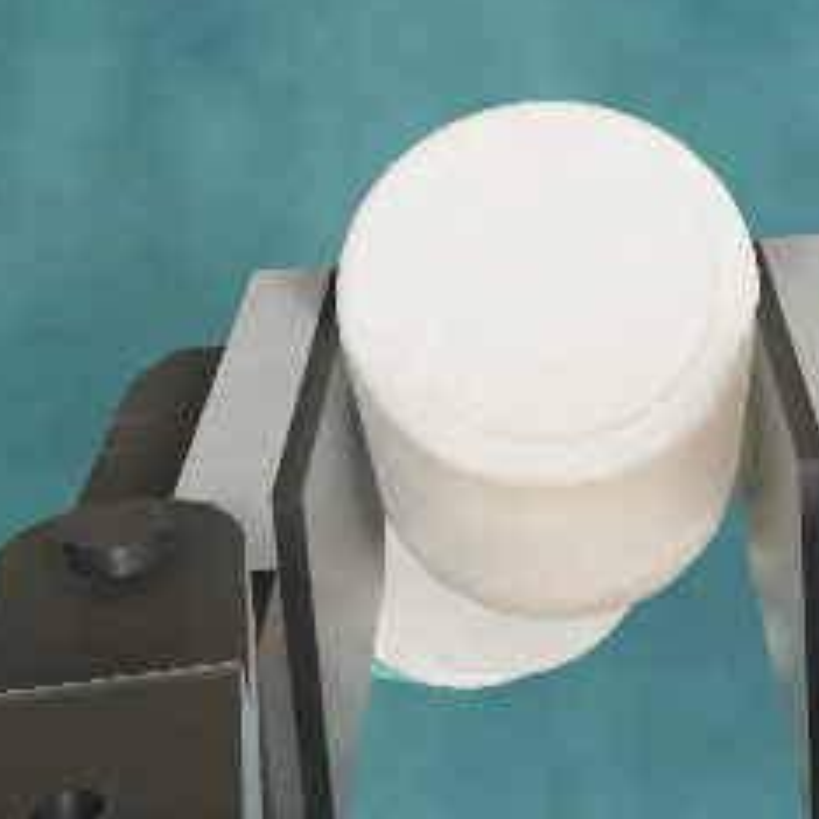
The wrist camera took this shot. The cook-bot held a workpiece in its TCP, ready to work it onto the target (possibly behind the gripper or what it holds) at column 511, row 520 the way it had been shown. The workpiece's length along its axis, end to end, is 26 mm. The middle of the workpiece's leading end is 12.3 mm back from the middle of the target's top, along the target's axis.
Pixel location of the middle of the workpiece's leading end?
(556, 442)
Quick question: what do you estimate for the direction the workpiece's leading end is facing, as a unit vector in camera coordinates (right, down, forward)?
[0.01, 0.51, 0.86]
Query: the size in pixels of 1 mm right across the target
13.3
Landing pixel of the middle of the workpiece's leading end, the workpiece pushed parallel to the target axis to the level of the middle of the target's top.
(514, 454)
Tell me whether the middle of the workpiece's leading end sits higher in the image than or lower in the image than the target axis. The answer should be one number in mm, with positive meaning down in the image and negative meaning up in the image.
-4.8
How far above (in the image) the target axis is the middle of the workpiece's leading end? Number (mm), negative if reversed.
4.8
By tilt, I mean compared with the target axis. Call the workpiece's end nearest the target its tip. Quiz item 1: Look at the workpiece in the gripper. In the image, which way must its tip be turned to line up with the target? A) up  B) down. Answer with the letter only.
A
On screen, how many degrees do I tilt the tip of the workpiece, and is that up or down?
17.2°, up
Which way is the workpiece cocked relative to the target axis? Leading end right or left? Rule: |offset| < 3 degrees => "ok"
Right
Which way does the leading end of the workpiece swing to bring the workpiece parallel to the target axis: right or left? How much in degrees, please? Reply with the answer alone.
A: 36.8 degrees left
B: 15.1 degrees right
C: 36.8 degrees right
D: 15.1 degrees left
D
